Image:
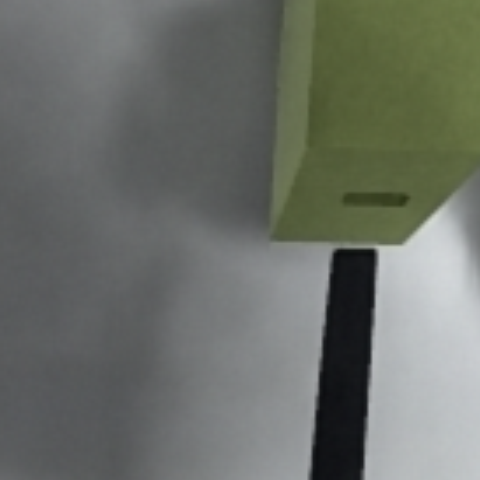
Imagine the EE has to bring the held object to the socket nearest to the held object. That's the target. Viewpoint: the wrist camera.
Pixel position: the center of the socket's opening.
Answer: (375, 199)
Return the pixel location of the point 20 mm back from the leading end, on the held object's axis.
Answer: (345, 358)
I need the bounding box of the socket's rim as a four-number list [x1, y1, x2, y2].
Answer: [339, 192, 411, 206]
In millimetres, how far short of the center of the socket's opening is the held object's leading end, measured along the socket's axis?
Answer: 11.8 mm
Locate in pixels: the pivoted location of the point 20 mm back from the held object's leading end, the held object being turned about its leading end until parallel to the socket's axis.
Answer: (346, 358)
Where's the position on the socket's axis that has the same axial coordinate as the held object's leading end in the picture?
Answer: (369, 262)
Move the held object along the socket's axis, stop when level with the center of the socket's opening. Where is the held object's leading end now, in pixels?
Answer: (360, 180)
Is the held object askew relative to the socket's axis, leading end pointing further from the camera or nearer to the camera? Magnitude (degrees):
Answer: 0°
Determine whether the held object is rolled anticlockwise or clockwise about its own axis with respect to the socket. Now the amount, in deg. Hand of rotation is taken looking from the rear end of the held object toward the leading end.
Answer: Unclear from this view: somewhere between 3° clockwise and 31° anticlockwise. I'd look again from closer, or from another side.
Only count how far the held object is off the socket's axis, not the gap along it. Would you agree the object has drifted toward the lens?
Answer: Yes
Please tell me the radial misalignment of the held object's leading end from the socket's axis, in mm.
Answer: 11.4
